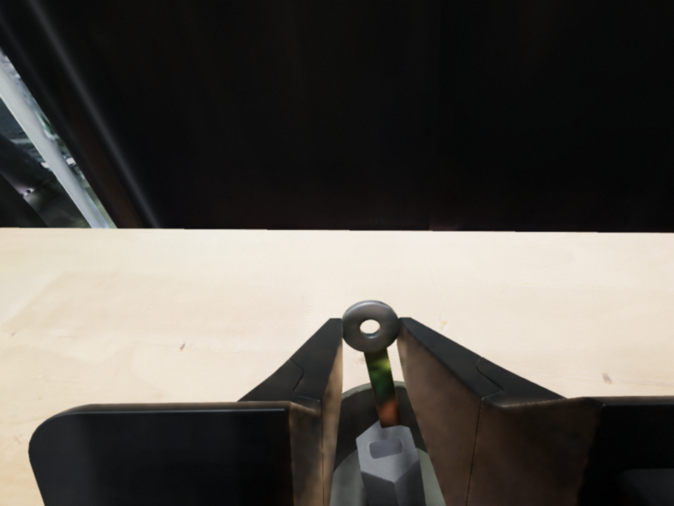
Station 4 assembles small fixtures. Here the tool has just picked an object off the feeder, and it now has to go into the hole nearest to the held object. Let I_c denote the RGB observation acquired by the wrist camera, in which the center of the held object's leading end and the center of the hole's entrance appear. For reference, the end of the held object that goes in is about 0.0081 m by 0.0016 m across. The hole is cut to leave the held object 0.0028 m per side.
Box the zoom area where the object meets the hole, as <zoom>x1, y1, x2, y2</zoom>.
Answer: <zoom>320, 326, 500, 506</zoom>
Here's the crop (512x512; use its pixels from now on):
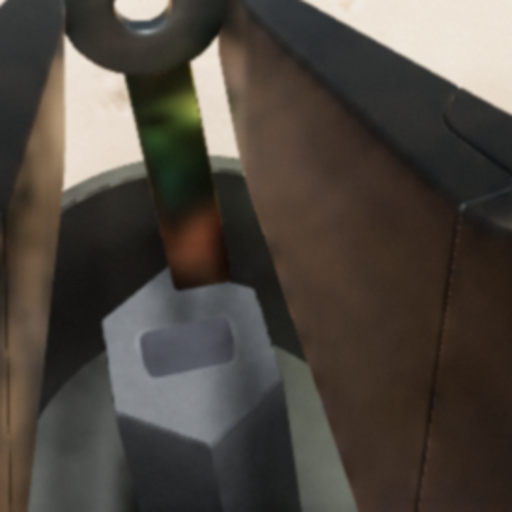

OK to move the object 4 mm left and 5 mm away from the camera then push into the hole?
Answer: Not yet. Swing the object's back end 2 deg towards the camera, pivoting on its leading end. Twist it 3 deg counterclockwise, as seen from its back end. Then make that move, and slide it straight in.

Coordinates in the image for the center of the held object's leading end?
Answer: [203, 284]

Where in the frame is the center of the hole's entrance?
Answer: [187, 346]

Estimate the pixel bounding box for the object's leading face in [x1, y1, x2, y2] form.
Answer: [174, 275, 232, 293]

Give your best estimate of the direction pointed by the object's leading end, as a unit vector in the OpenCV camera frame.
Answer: [0.22, 0.91, 0.36]

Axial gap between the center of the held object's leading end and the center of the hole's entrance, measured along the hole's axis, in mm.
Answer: 18 mm

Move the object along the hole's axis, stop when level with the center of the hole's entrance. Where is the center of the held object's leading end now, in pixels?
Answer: [219, 372]

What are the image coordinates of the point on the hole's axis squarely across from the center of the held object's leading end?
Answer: [169, 259]
